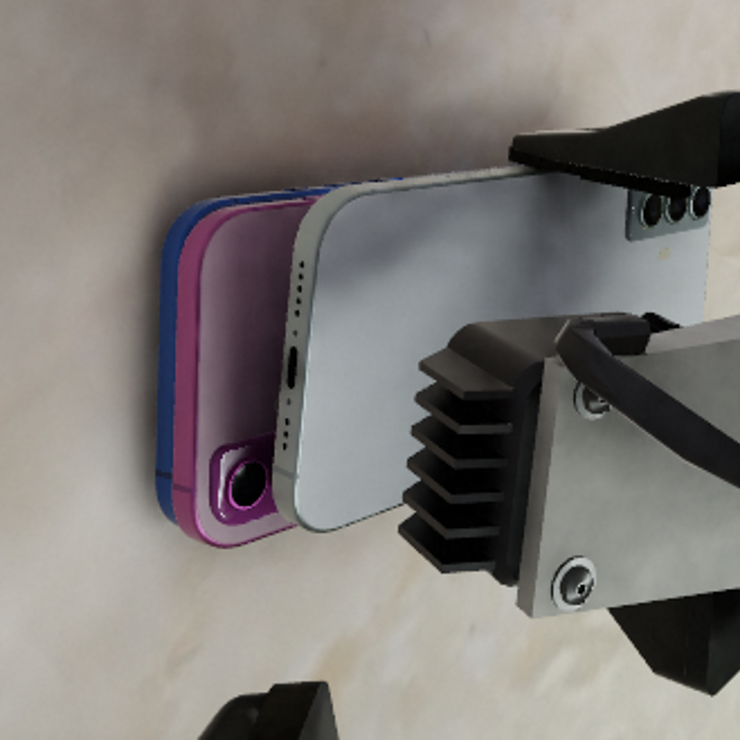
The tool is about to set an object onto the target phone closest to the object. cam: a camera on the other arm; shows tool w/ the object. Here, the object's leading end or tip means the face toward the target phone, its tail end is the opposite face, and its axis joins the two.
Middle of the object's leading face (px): (519, 306)
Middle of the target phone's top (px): (448, 327)
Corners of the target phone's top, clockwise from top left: (197, 213), (625, 163), (631, 410), (189, 568)
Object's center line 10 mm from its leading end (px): (549, 314)
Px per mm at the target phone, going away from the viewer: 2.8
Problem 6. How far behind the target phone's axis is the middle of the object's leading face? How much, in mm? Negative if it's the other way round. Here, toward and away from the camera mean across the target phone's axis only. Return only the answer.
6.4
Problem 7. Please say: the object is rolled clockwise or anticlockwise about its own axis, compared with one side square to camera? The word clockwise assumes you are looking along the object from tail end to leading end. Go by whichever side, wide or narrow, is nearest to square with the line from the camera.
Anticlockwise
